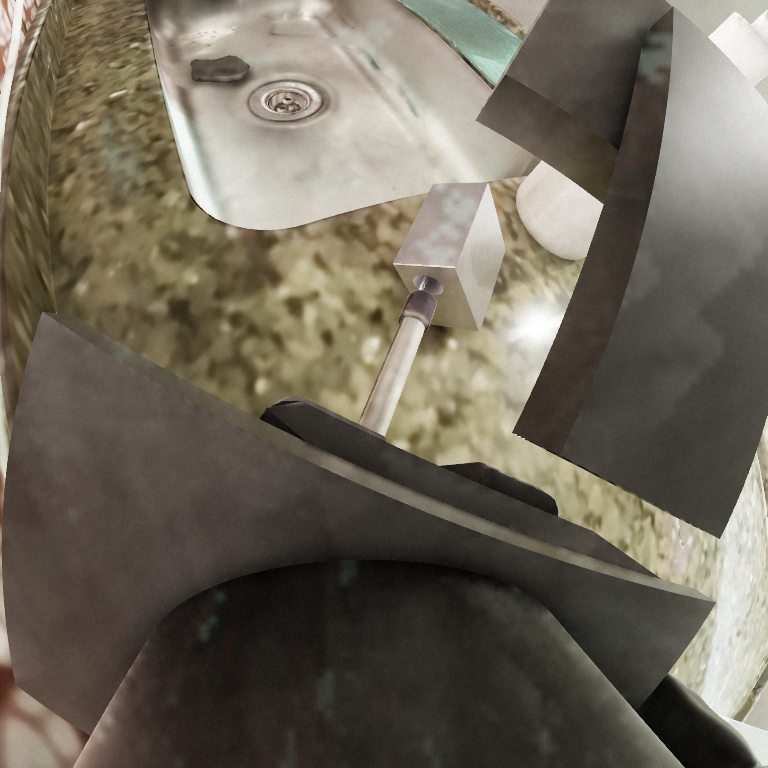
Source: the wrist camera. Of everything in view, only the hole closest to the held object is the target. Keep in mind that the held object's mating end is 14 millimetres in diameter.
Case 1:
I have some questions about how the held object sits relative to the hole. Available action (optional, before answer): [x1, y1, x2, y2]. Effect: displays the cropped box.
[280, 220, 470, 410]
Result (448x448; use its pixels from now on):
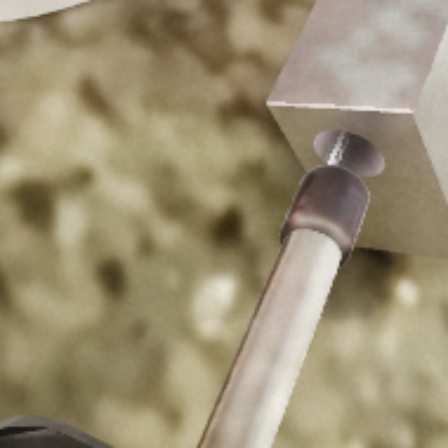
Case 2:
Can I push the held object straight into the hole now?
No. Tilt the held object's tail end 14.4° away from the camera, pivoting on its leading end. Move the held object 4.2 mm towards the camera. Then guide it straight in.
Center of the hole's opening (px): [349, 154]
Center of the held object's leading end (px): [336, 188]
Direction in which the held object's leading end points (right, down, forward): [0.32, -0.80, 0.51]
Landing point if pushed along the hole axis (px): [346, 165]
